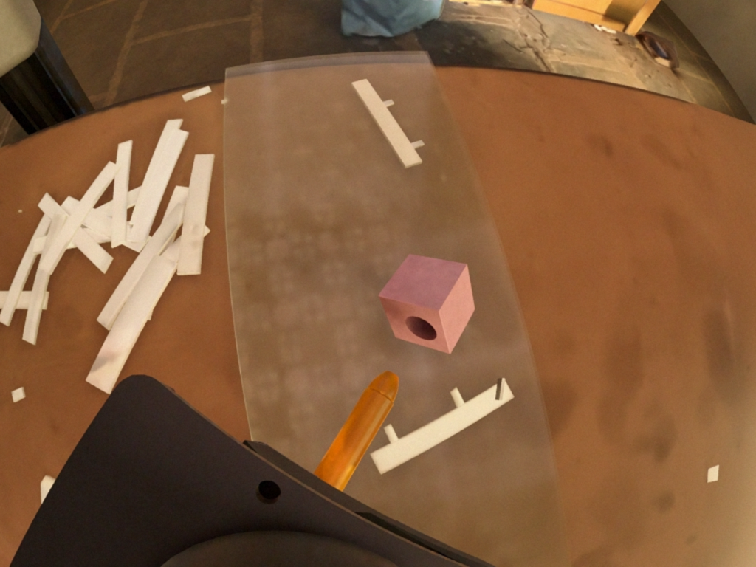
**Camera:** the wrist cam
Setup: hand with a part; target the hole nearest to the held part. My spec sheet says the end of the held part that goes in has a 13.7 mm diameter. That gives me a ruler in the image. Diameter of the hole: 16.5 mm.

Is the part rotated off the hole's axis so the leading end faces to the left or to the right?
Left
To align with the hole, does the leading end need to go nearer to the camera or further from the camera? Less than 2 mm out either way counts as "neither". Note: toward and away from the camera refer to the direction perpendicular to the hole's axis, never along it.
neither
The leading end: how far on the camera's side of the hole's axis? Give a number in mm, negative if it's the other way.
0
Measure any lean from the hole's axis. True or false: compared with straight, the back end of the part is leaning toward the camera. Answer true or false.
false
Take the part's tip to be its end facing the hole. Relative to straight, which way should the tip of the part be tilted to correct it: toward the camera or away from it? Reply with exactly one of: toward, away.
away
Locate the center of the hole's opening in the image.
(420, 328)
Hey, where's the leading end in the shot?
(392, 374)
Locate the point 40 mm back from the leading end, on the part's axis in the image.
(344, 454)
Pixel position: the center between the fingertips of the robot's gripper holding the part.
(287, 541)
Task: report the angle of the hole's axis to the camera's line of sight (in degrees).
60°
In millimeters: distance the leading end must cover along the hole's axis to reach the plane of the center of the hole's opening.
27 mm
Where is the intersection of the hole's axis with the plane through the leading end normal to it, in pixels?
(391, 374)
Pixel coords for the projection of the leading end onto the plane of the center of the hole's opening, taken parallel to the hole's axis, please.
(421, 328)
